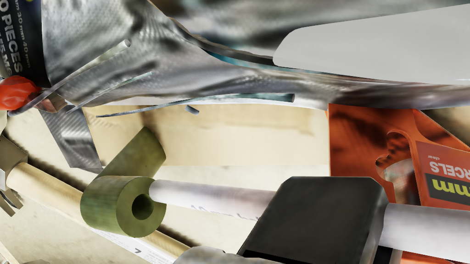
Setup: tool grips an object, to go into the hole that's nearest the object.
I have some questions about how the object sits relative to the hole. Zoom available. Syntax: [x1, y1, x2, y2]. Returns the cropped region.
[110, 130, 220, 240]
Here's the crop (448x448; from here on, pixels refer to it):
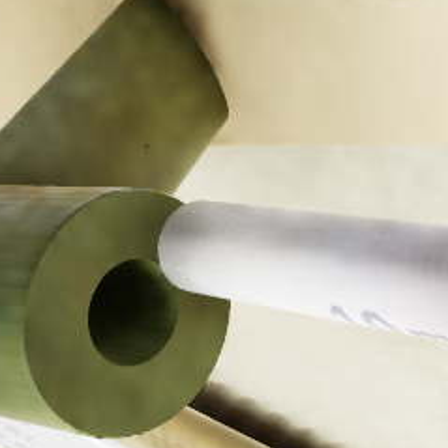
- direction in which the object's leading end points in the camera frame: [-0.70, 0.05, 0.71]
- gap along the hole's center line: 8 mm
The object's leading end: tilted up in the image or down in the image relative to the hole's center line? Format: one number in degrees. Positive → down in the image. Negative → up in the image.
-2.8
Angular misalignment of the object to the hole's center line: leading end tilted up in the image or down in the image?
up
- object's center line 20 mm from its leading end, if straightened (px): (350, 254)
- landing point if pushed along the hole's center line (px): (145, 241)
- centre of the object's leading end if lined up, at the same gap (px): (185, 318)
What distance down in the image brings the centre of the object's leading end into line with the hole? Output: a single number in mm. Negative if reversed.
7
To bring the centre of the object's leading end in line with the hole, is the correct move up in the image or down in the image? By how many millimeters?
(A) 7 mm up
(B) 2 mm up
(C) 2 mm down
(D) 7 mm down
D
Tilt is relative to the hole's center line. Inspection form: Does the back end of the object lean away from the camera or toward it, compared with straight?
The back end leans 6.0° toward the camera.
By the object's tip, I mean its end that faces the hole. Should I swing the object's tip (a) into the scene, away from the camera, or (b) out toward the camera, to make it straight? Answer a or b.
b
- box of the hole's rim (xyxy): [88, 258, 178, 366]
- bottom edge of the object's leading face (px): (188, 290)
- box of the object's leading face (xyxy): [155, 199, 234, 290]
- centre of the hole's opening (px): (134, 312)
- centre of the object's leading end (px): (195, 245)
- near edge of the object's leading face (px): (155, 240)
